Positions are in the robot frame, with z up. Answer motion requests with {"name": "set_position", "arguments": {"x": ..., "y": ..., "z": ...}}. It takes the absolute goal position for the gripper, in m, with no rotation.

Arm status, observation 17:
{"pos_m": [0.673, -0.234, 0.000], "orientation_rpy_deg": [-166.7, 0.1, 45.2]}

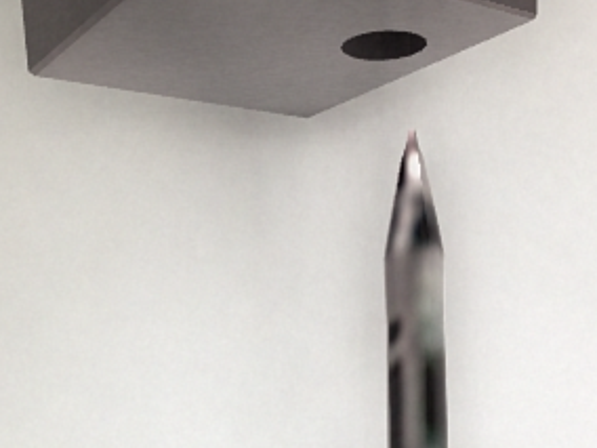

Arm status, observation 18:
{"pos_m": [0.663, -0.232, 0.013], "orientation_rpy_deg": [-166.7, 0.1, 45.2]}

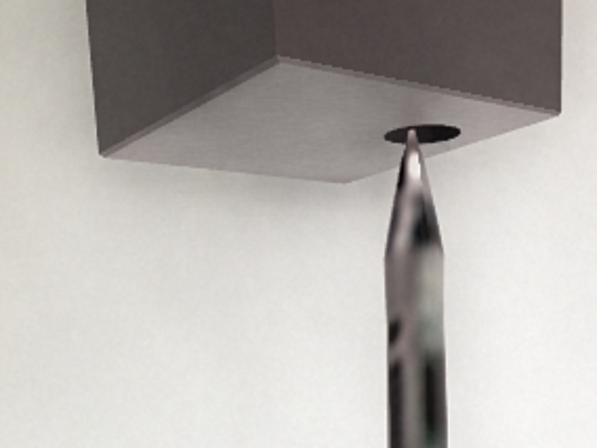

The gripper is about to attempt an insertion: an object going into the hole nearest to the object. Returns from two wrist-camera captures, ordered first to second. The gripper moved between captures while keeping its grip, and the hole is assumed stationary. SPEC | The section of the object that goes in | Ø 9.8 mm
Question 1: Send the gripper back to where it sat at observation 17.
{"name": "set_position", "arguments": {"x": 0.673, "y": -0.234, "z": 0.000}}

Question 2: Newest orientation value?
[-166.7, 0.1, 45.2]

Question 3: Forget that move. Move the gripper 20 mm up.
{"name": "set_position", "arguments": {"x": 0.663, "y": -0.232, "z": 0.033}}
